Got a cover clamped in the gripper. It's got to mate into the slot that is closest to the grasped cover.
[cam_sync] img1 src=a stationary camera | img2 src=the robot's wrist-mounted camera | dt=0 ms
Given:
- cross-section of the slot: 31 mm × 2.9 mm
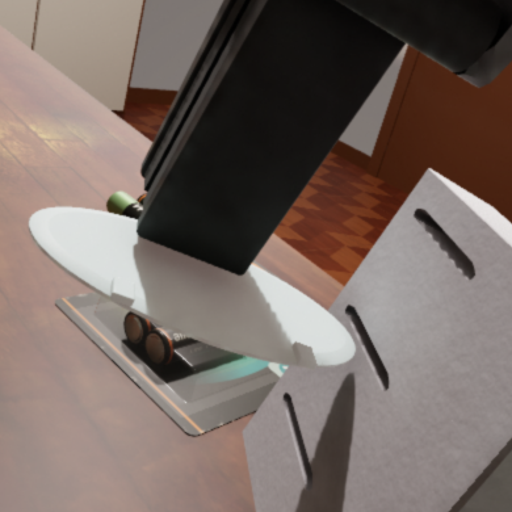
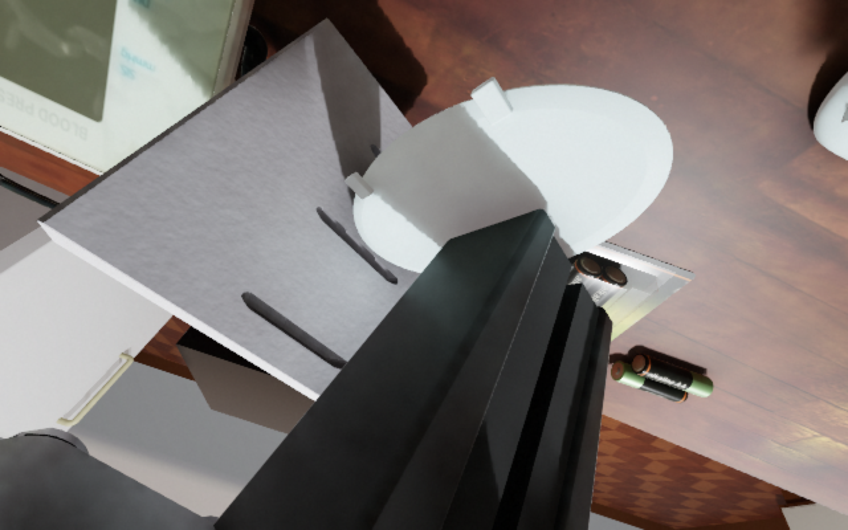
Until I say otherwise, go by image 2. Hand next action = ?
Tilt the cover's rear end 2.5° toward the bottom of the picture and 2.5° toward the viewer, pivoting on its leading end. Move the cover 2.4 mm toward the viewer. Then slide it straight in.
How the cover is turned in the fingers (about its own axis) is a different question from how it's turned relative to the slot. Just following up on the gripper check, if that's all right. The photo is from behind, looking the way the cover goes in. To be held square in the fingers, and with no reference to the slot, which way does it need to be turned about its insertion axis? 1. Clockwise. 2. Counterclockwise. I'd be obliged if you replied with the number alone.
1
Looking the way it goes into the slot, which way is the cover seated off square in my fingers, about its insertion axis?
Counterclockwise
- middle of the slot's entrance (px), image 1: [366, 343]
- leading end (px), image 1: [352, 341]
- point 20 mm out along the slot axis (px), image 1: [287, 306]
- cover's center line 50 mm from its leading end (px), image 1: [131, 258]
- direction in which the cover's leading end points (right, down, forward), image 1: [0.85, 0.37, 0.38]
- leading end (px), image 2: [370, 247]
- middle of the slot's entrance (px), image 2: [359, 248]
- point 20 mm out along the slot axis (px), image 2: [404, 235]
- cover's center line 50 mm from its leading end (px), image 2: [537, 184]
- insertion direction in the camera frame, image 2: [-0.66, 0.12, 0.74]
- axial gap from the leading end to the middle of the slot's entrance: 1.8 mm
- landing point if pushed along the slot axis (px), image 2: [367, 248]
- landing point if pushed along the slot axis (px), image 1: [359, 344]
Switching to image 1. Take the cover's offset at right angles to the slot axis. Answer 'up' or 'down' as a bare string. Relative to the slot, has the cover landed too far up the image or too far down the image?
down
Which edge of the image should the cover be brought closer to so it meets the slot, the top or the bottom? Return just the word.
top
